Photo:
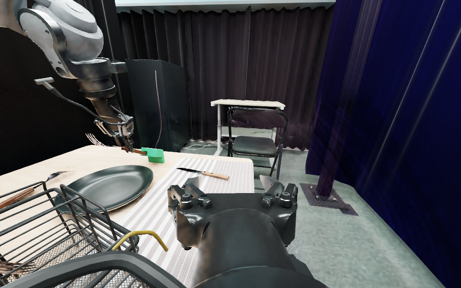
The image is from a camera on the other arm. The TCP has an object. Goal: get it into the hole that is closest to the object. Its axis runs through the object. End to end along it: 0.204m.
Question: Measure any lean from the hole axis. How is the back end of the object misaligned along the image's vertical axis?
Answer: Tilted up
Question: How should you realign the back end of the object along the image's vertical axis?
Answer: Tilt it down
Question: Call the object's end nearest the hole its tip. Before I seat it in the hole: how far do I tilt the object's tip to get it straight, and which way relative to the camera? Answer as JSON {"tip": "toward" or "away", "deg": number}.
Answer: {"tip": "toward", "deg": 2}
